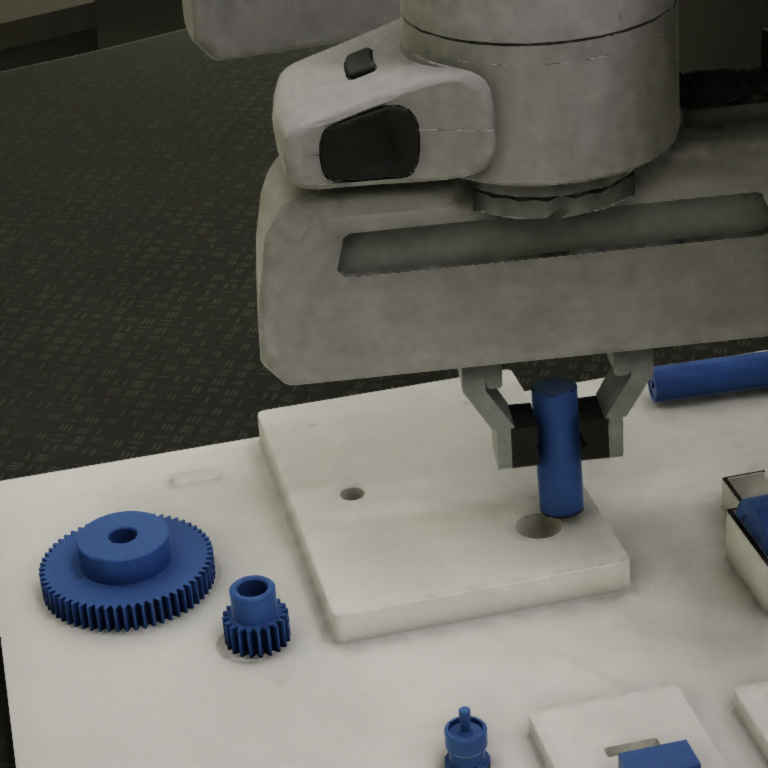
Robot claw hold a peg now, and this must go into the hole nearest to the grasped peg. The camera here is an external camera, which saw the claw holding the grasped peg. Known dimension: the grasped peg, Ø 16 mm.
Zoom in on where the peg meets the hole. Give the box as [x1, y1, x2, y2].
[470, 400, 690, 620]
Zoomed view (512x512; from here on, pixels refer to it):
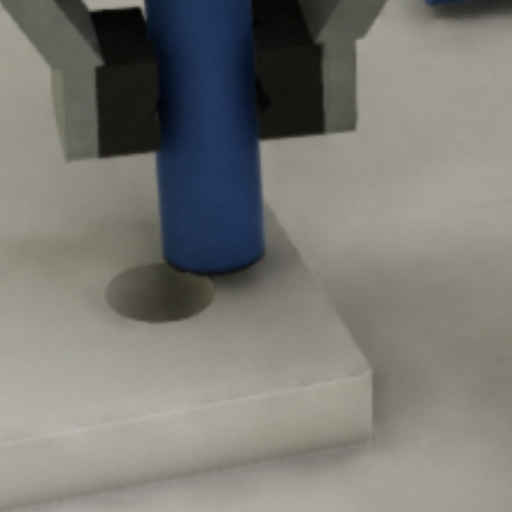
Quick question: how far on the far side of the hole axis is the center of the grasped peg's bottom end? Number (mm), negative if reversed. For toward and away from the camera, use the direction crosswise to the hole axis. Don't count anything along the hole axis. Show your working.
Lower end at (214, 253), hole at (159, 292)
Gap along the axis ≈ 1.5 mm
Pushed straight in, it lands at (214, 262)
Its miss has a component of 28.5 px further from the camera
Scale that way ≈ 3.48 px/mm
Offset = 28.5 / 3.48 = 8.2 mm
Answer: 8.2
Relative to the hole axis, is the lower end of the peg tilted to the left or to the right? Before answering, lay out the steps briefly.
Lower end at (214, 253)
30 mm back along its center line: (202, 78)
If it were straight, that would be at (209, 85)
The difference has a component of 6.4 px to the left
At about 6.62 px/mm, that's 6.4 / 6.62 = 1.0 mm
Its upper end leans asin(1.0 / 30) = 2° that way, so its lower end points to the right
Answer: right
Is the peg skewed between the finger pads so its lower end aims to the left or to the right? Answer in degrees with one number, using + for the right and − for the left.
1
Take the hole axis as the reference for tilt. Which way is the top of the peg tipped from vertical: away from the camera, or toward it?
away
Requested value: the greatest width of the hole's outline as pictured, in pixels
110 px
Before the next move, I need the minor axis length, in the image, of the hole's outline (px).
59 px
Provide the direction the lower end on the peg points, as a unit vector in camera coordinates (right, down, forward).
[0.09, 0.91, 0.40]
